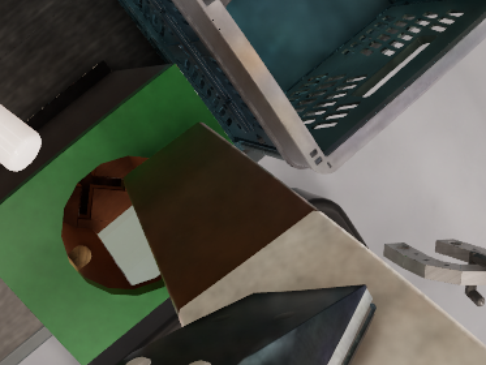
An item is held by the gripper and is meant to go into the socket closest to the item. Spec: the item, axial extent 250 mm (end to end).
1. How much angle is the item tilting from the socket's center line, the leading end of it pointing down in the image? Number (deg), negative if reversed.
-6
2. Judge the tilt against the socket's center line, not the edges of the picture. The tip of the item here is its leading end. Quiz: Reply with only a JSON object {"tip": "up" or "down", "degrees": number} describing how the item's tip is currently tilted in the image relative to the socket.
{"tip": "up", "degrees": 6}
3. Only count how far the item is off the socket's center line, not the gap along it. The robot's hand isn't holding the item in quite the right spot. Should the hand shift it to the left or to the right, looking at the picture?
It should shift it to the left.
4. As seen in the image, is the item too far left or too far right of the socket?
Too far right
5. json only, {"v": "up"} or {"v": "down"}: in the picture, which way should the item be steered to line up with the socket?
{"v": "down"}
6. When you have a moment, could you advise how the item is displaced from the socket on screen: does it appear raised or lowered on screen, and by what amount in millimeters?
Raised, 21.6 mm
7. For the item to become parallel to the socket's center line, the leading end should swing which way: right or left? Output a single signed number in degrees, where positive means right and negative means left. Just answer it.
-5
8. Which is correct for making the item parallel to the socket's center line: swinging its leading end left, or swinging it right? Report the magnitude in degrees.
5° left
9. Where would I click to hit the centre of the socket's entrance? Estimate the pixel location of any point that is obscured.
[132, 227]
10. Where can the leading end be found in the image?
[186, 183]
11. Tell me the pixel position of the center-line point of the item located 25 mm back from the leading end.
[198, 199]
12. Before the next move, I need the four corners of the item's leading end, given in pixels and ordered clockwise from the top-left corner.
[126, 173], [193, 123], [243, 194], [179, 241]
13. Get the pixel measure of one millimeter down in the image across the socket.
2.1
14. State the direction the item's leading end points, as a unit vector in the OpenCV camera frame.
[-0.15, -0.33, 0.93]
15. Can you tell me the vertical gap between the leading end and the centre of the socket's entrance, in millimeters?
12.0
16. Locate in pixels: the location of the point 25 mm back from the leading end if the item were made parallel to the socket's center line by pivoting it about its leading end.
[203, 192]
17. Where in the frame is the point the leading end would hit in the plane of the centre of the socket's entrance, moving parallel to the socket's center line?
[179, 180]
